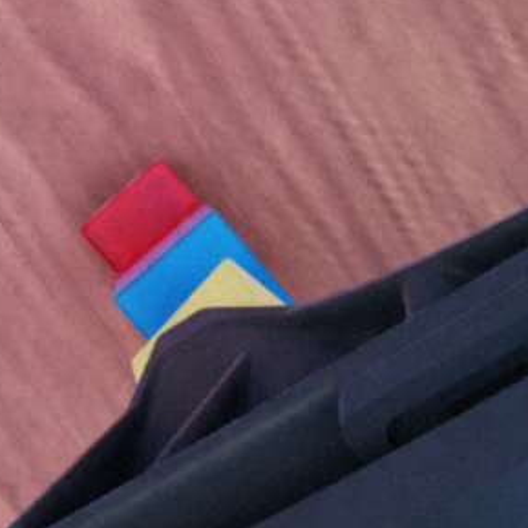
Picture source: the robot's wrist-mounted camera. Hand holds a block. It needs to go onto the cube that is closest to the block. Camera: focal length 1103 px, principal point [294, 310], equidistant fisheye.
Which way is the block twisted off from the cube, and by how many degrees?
Counterclockwise, 9°
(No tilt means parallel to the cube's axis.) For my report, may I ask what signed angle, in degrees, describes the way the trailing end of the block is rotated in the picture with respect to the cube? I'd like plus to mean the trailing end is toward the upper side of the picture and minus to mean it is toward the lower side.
-14°
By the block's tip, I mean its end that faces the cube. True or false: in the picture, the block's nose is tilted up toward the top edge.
True
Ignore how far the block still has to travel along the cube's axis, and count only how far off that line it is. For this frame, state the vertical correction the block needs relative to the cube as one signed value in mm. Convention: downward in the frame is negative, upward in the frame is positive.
+7.8 mm
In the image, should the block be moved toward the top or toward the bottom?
Top
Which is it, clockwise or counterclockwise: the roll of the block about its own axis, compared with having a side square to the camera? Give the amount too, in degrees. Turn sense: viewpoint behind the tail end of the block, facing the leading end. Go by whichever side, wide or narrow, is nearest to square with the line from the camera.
counterclockwise, 22°
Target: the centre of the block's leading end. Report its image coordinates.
[232, 351]
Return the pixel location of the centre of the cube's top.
[208, 306]
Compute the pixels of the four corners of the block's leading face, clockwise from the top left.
[225, 253], [332, 341], [239, 441], [128, 361]
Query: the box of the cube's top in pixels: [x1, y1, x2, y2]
[110, 208, 305, 402]
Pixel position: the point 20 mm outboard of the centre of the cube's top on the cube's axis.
[216, 320]
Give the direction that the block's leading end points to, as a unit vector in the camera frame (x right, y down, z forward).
[-0.27, -0.38, 0.89]
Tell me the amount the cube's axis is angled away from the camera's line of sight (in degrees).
9°
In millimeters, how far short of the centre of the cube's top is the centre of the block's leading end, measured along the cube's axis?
Unclear from nearly end-on: probably 2 to 26 mm. A side view would settle it.
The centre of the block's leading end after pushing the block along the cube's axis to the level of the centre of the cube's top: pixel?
[227, 342]
